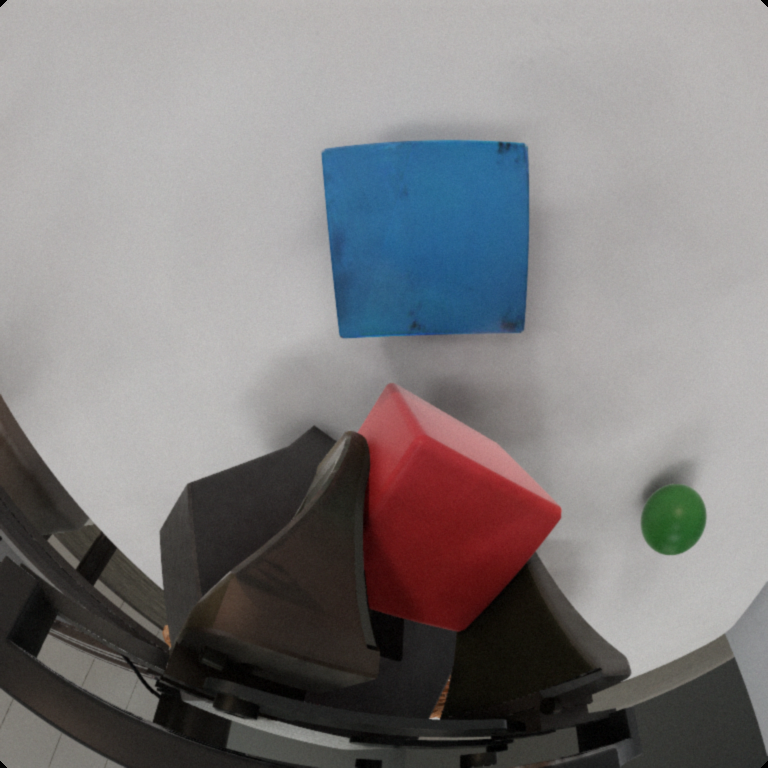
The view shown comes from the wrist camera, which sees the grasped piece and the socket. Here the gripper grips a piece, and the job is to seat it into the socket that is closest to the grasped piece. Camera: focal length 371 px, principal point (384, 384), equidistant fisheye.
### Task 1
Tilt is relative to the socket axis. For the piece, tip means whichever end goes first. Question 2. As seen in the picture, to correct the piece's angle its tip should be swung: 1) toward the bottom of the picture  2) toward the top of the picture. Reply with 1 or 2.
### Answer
2
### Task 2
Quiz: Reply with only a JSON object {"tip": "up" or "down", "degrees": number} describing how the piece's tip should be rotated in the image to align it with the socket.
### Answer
{"tip": "up", "degrees": 17}
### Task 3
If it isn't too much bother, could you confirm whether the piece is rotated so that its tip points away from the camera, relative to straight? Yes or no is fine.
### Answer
No
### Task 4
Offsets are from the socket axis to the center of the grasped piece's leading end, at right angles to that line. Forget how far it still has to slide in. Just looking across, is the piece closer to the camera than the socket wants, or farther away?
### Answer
closer
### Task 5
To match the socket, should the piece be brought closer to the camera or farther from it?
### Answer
Farther
